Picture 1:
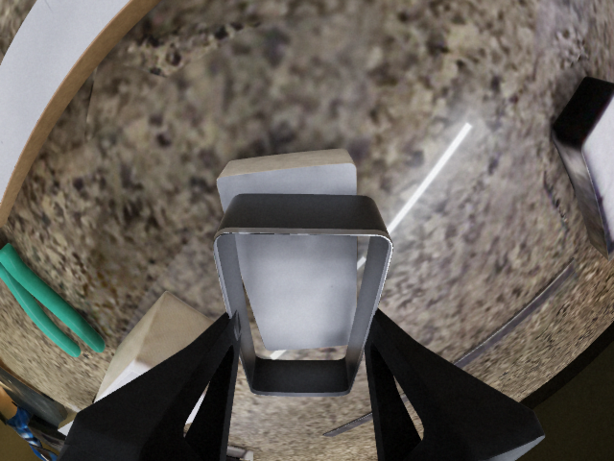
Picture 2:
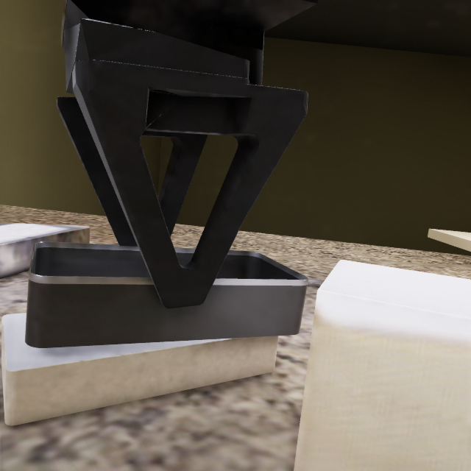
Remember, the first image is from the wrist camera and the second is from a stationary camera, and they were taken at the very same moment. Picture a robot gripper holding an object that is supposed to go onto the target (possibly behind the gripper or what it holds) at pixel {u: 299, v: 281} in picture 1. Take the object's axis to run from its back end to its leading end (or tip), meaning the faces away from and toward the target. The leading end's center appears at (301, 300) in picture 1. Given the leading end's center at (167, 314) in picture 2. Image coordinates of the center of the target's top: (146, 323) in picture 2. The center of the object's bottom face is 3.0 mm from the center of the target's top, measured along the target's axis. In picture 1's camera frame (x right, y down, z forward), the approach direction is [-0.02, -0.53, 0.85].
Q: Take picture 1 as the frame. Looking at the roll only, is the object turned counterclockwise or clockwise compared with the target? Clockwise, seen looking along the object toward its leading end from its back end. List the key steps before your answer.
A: Across its leading end, its midline runs from (243, 298) to (359, 300)
Matched to the target, that would run from (244, 303) to (360, 295)
So it's rolled about 7° clockwise
Answer: Clockwise

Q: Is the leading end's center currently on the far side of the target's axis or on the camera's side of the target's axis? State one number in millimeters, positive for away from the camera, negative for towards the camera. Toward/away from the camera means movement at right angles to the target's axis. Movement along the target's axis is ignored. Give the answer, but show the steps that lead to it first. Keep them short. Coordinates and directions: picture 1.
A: Picture 1: leading end at (301, 300), target at (299, 281)
Picture 2: leading end at (167, 314), target at (146, 323)
Let g be the gap along the axis, d the offset away from picture 1's camera, and s the offset to the right in picture 1
s ≈ 0.5 mm
In picture 1 it looks 8.5 mm out along the axis: 0.67 g + 0.74 d = 8.5
In picture 2 it looks 8.3 mm across the axis (right is positive): 0.97 d - 0.24 s = 8.3
Solving: g = 3.1 mm, d = 8.7 mm
Answer: 8.7

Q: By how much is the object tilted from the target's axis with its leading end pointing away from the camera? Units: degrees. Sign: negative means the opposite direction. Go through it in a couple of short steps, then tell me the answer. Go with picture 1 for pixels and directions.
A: Leading end at (301, 300)
20 mm back along its center line: (301, 337)
If it were straight, that would be at (301, 336)
The difference has a component of 1.0 px away from the camera
At about 1.5 px/mm, that's 1.0 / 1.5 = 0.7 mm
Its back end leans asin(0.7 / 20) = 2° that way, so its leading end points towards the camera
Answer: -2

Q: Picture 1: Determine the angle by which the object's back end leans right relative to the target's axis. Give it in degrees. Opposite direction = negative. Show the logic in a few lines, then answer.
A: Leading end at (301, 300)
20 mm back along its center line: (301, 337)
If it were straight, that would be at (301, 336)
The difference has a component of 0.9 px left
At about 2.55 px/mm, that's 0.9 / 2.55 = 0.4 mm
Its back end leans asin(0.4 / 20) = 1° that way, so its leading end points right
Answer: -1
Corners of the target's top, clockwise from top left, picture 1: (213, 176), (358, 161), (355, 344), (265, 351)
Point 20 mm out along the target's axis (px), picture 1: (300, 316)
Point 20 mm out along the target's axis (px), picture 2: (149, 276)
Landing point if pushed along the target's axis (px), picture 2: (166, 321)
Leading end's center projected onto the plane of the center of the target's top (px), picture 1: (301, 295)

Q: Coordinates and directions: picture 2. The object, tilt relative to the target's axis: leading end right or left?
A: Left

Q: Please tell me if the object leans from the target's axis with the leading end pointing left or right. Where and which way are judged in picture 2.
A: Left
